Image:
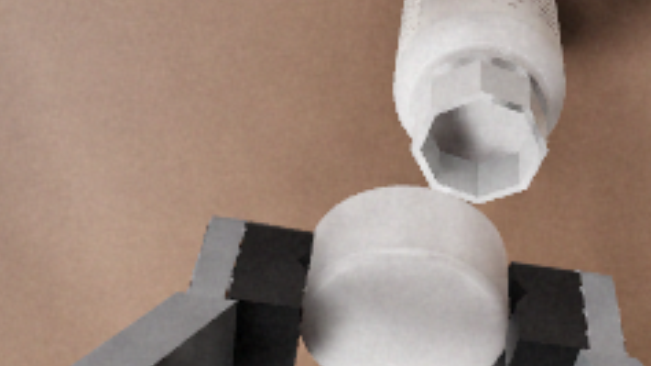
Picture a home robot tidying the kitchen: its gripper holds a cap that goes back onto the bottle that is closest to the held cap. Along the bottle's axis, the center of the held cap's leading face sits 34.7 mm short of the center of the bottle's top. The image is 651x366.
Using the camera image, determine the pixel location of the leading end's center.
(407, 261)

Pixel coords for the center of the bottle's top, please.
(479, 150)

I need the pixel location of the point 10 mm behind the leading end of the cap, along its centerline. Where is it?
(404, 310)

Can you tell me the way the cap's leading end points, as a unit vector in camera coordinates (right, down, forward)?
[0.05, -0.66, 0.75]

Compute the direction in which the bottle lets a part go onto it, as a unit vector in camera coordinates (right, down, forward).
[0.06, -0.64, 0.77]

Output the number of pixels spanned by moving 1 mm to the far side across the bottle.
4.6

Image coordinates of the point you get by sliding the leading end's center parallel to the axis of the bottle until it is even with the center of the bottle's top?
(418, 130)

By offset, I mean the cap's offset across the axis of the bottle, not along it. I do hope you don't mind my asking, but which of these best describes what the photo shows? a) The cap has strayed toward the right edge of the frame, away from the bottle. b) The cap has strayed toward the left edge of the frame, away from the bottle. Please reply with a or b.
b

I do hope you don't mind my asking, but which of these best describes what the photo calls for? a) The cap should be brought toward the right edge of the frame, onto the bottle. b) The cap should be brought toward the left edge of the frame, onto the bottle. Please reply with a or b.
a

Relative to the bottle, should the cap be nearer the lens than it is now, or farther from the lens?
Farther

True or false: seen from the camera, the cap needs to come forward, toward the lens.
False

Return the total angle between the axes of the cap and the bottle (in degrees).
1.9
